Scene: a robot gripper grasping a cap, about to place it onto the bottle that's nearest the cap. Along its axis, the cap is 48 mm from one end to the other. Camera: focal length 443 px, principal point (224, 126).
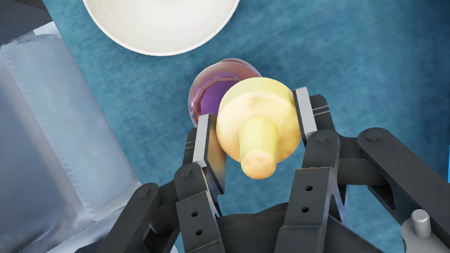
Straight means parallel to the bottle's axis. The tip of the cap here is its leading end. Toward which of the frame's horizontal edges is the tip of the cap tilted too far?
Toward the top edge
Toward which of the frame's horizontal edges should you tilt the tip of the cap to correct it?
Toward the bottom edge
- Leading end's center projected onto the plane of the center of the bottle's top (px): (259, 111)
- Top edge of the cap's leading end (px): (259, 76)
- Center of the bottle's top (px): (226, 110)
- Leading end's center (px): (259, 113)
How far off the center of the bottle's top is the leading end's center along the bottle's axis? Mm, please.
Unclear from nearly end-on: probably 0 to 21 mm. A look from the side would settle it.
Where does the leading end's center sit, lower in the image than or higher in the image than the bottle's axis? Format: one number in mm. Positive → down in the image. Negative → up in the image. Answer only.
1
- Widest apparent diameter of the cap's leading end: 80 px
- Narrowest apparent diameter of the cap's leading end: 71 px
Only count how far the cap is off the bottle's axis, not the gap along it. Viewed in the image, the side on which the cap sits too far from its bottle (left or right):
Right
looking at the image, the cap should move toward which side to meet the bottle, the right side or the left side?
the left side
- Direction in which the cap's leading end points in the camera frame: [0.07, -0.49, 0.87]
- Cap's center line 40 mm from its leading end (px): (258, 156)
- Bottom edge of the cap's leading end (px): (258, 147)
